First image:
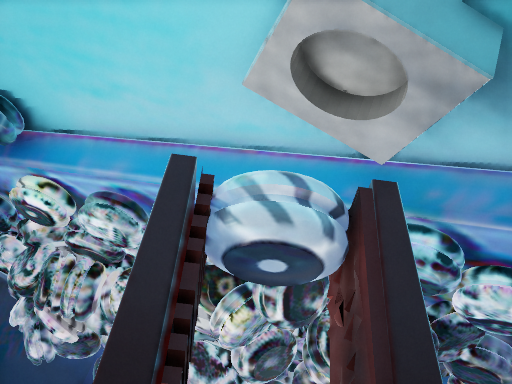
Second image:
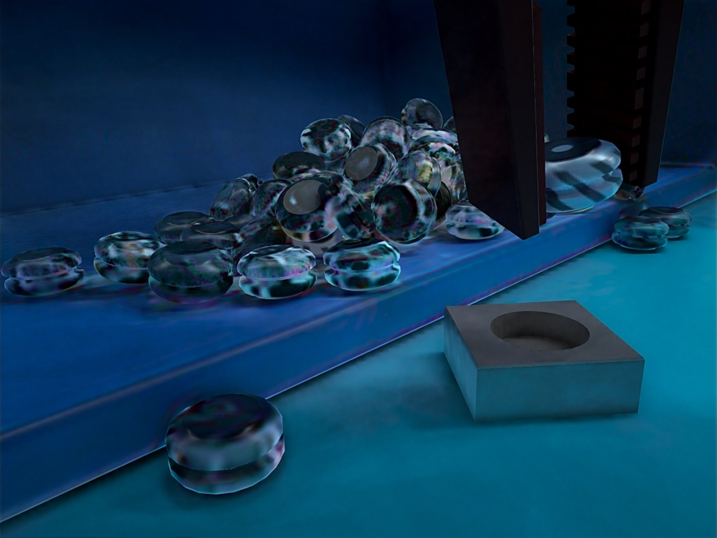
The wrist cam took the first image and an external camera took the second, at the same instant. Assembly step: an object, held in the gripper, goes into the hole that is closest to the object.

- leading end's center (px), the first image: (278, 198)
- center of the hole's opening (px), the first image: (347, 78)
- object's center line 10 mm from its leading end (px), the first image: (273, 254)
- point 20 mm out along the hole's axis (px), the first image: (316, 156)
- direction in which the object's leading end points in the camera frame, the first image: [0.09, -0.84, 0.53]
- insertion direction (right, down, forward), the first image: [0.35, -0.79, 0.50]
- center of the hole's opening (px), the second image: (538, 329)
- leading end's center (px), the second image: (568, 199)
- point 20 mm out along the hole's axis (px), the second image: (544, 250)
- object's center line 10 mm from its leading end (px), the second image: (563, 156)
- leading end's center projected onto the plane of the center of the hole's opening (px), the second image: (557, 331)
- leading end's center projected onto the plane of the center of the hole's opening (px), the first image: (334, 62)
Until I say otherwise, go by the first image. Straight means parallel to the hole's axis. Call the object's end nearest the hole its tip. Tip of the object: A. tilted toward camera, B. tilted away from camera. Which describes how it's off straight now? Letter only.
B
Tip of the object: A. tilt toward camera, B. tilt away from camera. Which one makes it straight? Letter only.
A
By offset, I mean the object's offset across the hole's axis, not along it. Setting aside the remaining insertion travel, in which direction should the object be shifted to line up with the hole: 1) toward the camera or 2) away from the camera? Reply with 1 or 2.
2
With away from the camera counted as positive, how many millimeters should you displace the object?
3 mm
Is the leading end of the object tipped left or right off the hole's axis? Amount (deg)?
left, 15°
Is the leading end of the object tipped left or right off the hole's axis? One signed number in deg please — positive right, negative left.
-15
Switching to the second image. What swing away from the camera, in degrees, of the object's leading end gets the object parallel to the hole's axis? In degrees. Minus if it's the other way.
-11
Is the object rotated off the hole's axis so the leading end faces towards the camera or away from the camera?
away
